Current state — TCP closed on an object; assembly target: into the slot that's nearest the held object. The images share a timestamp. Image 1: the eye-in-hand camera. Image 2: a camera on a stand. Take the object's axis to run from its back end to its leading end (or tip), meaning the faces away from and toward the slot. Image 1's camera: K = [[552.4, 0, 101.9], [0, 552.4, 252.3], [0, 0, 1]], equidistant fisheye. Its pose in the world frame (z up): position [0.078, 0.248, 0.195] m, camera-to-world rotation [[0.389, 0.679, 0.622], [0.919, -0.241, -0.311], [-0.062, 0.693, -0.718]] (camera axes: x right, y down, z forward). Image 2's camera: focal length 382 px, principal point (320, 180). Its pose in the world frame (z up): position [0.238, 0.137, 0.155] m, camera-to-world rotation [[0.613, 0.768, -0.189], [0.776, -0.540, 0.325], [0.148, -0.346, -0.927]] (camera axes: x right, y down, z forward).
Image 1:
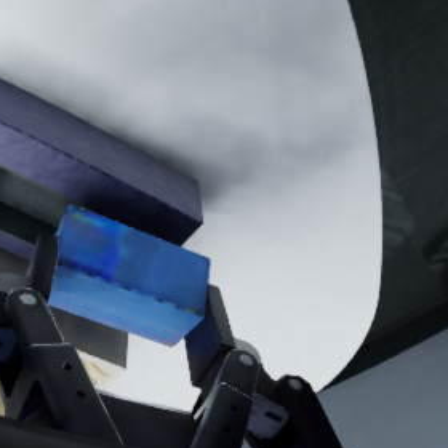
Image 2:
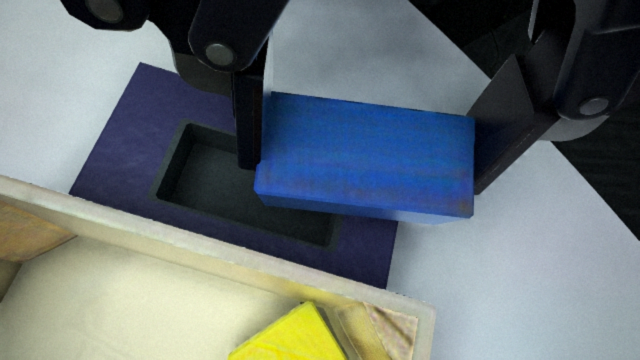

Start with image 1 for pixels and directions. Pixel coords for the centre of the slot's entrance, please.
(49, 222)
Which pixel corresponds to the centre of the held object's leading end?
(129, 251)
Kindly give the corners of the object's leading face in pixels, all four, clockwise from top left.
(70, 202), (212, 258), (180, 292), (50, 244)
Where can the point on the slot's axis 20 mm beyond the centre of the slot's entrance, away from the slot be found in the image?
(43, 257)
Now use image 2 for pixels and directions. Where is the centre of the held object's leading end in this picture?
(354, 173)
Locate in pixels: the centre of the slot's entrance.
(255, 183)
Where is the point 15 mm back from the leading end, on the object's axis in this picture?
(361, 163)
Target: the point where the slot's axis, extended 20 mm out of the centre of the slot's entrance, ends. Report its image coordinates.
(255, 160)
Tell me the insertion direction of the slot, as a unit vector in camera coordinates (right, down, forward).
[-0.15, 0.35, 0.93]
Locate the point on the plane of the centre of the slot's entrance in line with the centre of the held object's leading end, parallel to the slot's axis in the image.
(349, 181)
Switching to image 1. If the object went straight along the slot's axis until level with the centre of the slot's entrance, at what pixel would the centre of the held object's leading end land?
(130, 237)
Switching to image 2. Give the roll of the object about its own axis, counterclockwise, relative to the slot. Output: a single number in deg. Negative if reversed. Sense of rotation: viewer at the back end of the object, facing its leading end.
9
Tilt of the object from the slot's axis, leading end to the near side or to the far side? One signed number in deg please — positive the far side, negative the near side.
11
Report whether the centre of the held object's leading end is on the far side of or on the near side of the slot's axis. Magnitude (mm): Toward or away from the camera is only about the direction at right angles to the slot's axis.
11.3 mm to the far side
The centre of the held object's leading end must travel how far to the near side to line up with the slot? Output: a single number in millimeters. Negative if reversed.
11.3
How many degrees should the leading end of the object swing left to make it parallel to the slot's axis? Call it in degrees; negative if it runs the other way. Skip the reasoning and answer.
2
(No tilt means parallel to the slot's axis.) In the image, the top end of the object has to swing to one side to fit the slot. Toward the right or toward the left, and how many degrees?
Toward the right, 2°
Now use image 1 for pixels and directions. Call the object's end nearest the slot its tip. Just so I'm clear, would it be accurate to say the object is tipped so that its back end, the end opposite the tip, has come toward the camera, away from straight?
No
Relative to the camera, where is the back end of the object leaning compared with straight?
Away from the camera
